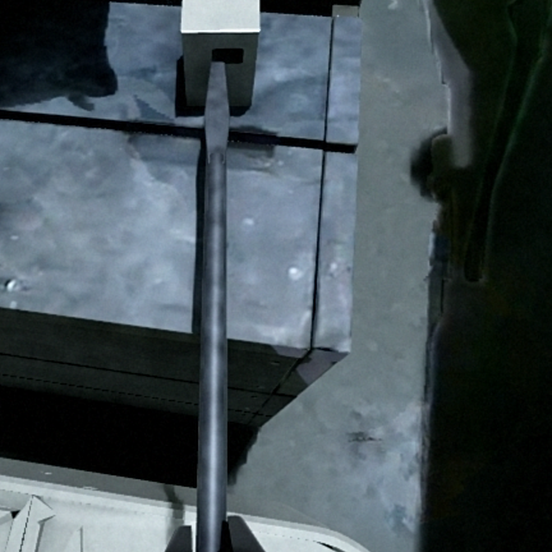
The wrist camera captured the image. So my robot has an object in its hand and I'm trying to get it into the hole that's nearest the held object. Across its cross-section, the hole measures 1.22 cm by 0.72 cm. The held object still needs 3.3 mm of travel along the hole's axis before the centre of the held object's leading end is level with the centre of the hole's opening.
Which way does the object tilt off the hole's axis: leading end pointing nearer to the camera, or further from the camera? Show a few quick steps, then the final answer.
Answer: Leading end at x=217, y=62
50 mm back along its center line: x=216, y=163
If it were straight, that would be at x=215, y=174
The difference has a component of 10.2 px nearer to the camera
At about 1.75 px/mm, that's 10.2 / 1.75 = 5.8 mm
Its tail end leans asin(5.8 / 50) = 7° that way, so its leading end points further from the camera
So: further
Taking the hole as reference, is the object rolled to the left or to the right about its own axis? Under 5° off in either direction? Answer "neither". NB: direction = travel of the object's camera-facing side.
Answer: neither
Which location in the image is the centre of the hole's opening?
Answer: x=227, y=56
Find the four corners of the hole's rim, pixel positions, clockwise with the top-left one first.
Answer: x=211, y=48, x=244, y=48, x=242, y=63, x=211, y=63
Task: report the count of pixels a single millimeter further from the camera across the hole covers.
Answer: 2.1
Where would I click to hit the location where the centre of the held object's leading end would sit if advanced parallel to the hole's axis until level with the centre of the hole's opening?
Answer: x=217, y=56
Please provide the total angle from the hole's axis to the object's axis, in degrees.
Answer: 7°
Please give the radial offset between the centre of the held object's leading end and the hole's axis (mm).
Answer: 3.7 mm
